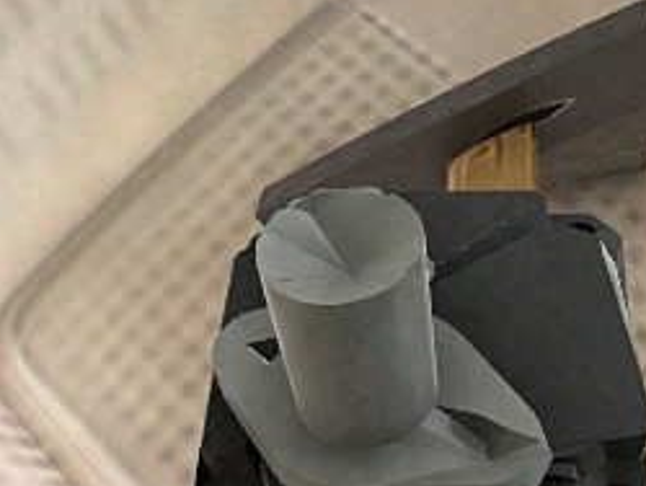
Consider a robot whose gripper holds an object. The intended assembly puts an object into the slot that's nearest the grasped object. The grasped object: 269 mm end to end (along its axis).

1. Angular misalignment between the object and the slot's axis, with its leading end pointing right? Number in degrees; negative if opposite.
0

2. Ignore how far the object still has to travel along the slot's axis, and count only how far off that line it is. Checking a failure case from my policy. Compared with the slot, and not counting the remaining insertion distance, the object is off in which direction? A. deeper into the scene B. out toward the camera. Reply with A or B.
A

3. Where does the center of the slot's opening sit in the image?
[520, 123]

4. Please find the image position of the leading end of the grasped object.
[490, 142]

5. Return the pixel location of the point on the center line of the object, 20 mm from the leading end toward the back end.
[490, 179]

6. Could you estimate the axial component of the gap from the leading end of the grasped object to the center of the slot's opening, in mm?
2.9 mm

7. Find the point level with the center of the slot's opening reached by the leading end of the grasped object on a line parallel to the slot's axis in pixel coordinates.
[490, 136]
